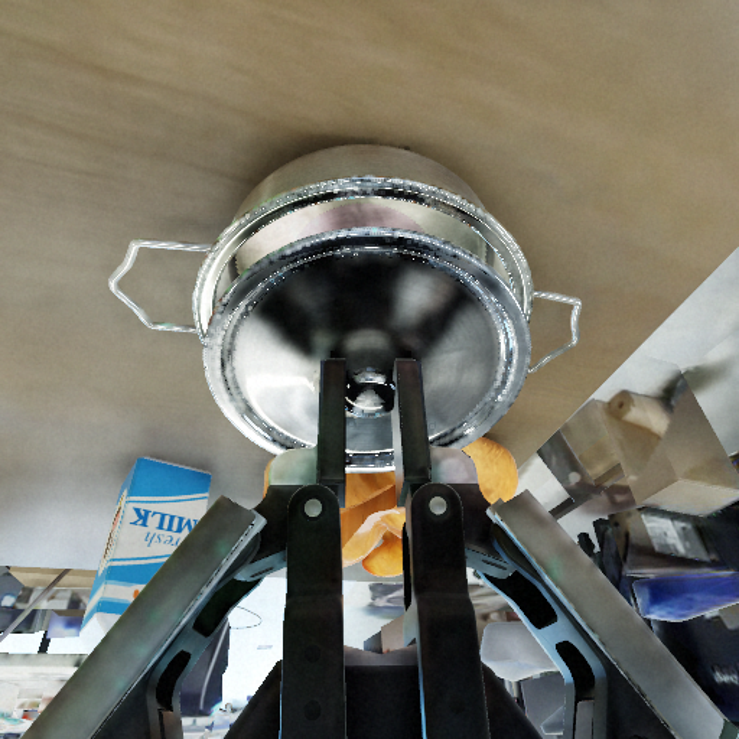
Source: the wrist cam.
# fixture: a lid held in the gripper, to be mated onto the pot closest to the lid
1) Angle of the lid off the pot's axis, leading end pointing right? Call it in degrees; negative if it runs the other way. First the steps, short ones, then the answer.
Leading end at [368, 369]
10 mm back along its center line: [369, 392]
If it were straight, that would be at [369, 395]
The difference has a component of 0.1 px left
At about 3.39 px/mm, that's 0.1 / 3.39 = 0.0 mm
Its tail end leans asin(0.0 / 10) = 0° that way
Answer: 0
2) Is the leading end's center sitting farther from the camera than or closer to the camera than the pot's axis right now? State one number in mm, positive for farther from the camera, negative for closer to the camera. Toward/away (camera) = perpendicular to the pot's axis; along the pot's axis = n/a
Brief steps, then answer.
Leading end at [368, 369], pot at [364, 331]
Gap along the axis ≈ 6.7 mm
Pushed straight on, it lands at [367, 353]
Its miss has a component of 22.5 px farther from the camera
Scale that way ≈ 2.19 px/mm
Offset = 22.5 / 2.19 = 10.3 mm
Answer: 10.3
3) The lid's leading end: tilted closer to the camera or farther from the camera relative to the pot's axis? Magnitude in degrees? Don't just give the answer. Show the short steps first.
If it were straight, the lid would be seen about 50° from end-on
It's seen about 43° from end-on
Its tail end leans 50 - 43 = 7° closer to the camera, so its leading end points farther from the camera
Answer: 7° farther
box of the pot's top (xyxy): [191, 178, 532, 423]
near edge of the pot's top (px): [356, 176]
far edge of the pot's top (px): [369, 423]
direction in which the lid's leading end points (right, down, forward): [-0.04, -0.68, 0.73]
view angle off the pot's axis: 46°
